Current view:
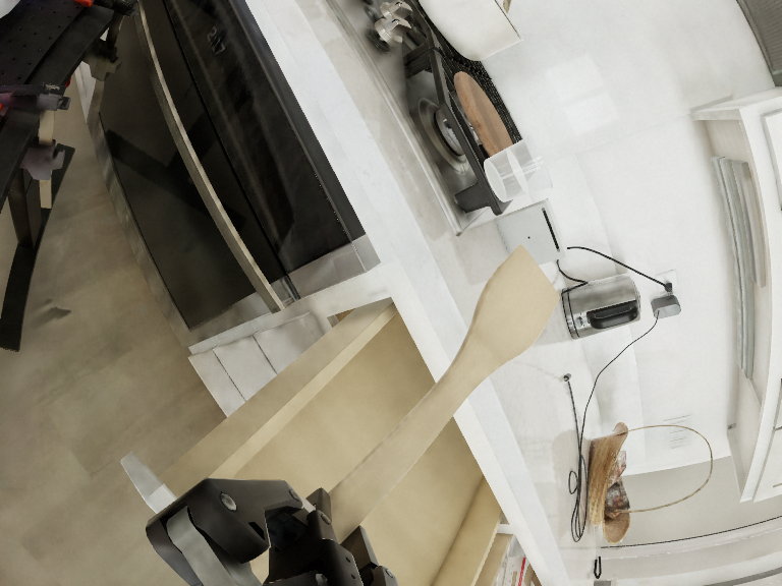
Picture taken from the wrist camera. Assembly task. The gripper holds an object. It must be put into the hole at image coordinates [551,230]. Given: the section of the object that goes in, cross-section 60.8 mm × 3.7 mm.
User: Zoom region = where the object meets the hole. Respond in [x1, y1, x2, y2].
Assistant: [320, 130, 680, 490]
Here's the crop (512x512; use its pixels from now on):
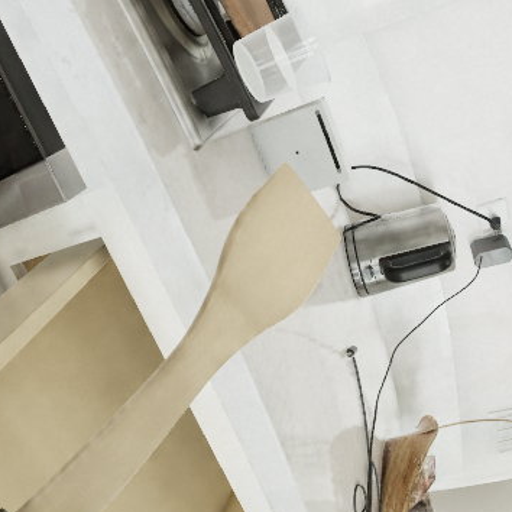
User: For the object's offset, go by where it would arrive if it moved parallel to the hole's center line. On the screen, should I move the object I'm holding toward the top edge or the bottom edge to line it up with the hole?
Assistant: bottom
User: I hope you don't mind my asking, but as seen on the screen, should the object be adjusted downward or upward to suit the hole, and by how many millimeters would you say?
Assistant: Downward, 15.5 mm
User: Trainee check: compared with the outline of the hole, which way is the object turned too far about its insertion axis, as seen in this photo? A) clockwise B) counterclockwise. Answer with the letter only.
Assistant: B
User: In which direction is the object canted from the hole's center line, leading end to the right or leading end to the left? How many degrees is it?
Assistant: Right, 12°
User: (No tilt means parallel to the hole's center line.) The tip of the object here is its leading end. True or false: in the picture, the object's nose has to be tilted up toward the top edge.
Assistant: False
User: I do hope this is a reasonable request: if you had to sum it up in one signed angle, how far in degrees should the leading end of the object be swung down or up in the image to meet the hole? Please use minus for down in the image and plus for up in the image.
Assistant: -17°
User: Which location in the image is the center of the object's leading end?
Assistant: (314, 199)
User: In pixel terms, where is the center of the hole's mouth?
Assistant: (328, 141)
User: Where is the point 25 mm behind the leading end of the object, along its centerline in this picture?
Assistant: (298, 221)
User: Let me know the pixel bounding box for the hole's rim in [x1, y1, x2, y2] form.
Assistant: [316, 113, 340, 169]
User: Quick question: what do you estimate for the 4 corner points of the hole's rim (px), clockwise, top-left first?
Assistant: (316, 115), (320, 113), (340, 168), (336, 169)
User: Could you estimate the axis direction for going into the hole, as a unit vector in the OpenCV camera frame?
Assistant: [0.50, -0.37, 0.78]
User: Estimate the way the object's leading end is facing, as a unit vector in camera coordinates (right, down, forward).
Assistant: [0.65, -0.56, 0.51]
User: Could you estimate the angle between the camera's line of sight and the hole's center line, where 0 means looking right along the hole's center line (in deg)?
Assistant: 13°
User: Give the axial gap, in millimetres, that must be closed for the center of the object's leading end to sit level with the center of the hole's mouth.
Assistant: Hard to tell when looking along the axis: about 215 to 269 mm. A side view would settle it.
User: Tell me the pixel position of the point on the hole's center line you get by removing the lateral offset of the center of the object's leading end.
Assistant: (295, 219)
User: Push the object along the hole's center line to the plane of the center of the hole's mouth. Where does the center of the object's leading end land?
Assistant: (339, 129)
